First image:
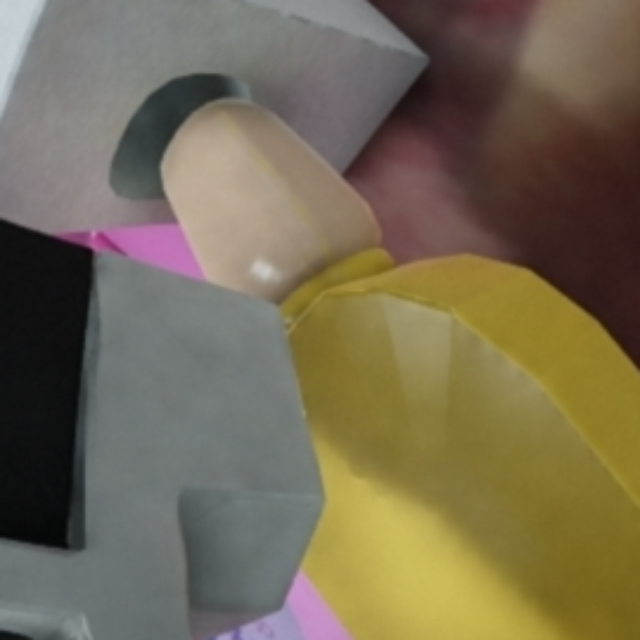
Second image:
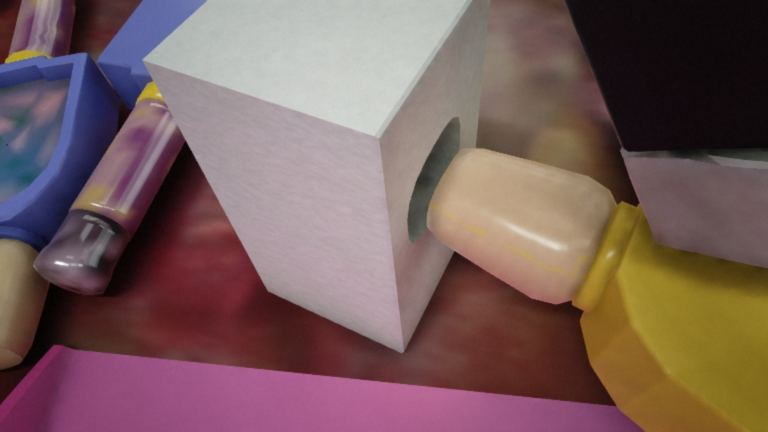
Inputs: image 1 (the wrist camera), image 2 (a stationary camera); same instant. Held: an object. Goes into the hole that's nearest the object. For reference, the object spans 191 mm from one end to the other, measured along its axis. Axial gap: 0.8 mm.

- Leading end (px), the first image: (206, 135)
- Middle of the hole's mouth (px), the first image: (180, 140)
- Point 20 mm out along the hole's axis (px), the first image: (239, 223)
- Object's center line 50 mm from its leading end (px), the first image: (378, 372)
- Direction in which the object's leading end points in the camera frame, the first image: [-0.59, -0.77, 0.25]
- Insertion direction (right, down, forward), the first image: [-0.59, -0.74, 0.31]
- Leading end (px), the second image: (442, 187)
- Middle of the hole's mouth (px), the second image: (435, 180)
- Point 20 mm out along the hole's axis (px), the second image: (523, 210)
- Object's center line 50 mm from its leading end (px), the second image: (665, 283)
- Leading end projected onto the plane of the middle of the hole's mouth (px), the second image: (438, 186)
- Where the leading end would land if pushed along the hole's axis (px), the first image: (203, 132)

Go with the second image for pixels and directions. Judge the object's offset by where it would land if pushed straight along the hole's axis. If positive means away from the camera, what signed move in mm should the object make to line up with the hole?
-4.5 mm

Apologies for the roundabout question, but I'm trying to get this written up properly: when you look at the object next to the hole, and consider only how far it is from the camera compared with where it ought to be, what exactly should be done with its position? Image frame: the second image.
Move it closer to the camera

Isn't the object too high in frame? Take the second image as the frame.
No

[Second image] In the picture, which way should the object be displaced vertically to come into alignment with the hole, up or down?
Up

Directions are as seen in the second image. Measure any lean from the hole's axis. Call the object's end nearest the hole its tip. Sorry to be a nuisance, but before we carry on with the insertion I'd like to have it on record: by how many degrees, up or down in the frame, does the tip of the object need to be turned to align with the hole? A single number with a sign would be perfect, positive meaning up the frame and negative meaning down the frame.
-4.1°

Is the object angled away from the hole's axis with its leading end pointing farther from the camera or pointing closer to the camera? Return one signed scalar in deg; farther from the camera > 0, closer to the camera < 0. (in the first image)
-4.1

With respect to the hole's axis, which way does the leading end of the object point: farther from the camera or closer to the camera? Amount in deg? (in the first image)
Closer, 4.1 degrees
